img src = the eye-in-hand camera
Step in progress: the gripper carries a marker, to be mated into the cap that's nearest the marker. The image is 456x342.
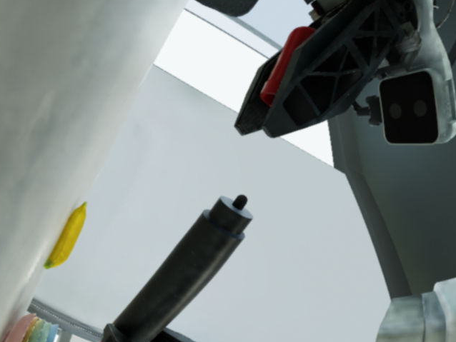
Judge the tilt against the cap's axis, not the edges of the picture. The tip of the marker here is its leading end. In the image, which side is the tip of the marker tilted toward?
Right

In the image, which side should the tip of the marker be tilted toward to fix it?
Left

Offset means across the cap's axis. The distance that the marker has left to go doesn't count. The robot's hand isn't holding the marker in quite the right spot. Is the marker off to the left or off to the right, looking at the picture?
It's off to the right.

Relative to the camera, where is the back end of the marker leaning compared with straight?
Away from the camera
